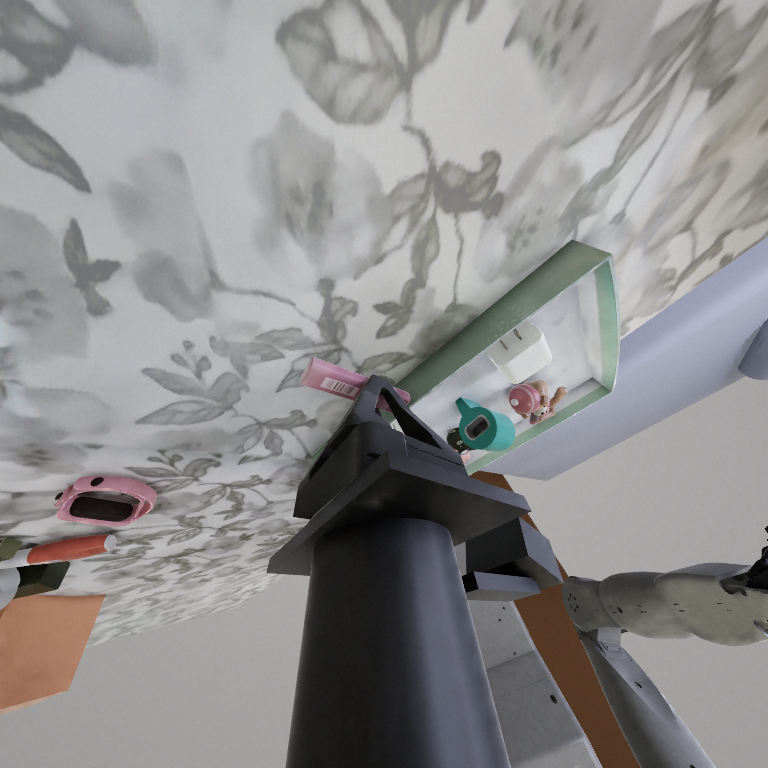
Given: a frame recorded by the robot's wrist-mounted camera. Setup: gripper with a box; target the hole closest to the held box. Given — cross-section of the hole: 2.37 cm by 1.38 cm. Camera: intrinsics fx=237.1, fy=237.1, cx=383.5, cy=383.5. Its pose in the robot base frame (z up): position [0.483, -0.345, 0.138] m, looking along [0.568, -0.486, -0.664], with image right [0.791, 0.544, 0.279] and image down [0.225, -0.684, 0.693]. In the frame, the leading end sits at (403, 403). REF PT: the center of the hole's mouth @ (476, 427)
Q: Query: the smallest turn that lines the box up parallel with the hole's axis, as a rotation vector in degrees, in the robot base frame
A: [0, 6, 0]
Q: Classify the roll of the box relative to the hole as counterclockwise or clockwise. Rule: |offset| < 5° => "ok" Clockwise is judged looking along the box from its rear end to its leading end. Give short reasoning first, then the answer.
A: Across its leading end, its midline runs from (396, 411) to (410, 396)
Matched to the hole, that would run from (396, 411) to (410, 395)
So it's rolled about 2° clockwise
Answer: ok
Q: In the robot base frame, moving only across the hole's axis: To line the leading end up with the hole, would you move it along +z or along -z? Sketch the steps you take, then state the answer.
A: Move down in the image ≈ 6.3 mm, along [0.00, -0.75, 0.67]
Move farther from the camera ≈ -8.5 mm, along [0.00, -0.67, -0.75]
z: 6.3 × 0.67 + -8.5 × -0.75 = 10.6 mm
Answer: +z
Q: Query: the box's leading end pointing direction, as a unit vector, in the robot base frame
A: [0.99, -0.01, 0.11]
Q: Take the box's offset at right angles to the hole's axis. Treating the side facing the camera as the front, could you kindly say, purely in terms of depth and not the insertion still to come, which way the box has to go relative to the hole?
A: Toward the front
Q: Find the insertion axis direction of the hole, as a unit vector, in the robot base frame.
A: [1.00, 0.00, 0.00]
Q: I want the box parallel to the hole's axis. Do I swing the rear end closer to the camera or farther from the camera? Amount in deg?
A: closer, 5°
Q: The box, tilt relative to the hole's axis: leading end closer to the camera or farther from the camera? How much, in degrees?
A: closer, 5°
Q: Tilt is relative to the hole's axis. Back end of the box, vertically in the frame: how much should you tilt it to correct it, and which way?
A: 5°, down
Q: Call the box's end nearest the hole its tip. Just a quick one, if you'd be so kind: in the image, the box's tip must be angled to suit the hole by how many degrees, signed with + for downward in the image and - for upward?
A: -5°
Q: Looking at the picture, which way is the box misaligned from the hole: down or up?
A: Up
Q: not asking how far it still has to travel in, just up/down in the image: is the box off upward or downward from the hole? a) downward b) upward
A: b
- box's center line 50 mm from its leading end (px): (347, 384)
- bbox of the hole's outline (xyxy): [466, 416, 487, 438]
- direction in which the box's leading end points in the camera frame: [0.81, 0.31, 0.49]
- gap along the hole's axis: 91.0 mm
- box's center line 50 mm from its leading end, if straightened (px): (348, 390)
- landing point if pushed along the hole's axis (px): (470, 419)
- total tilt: 6°
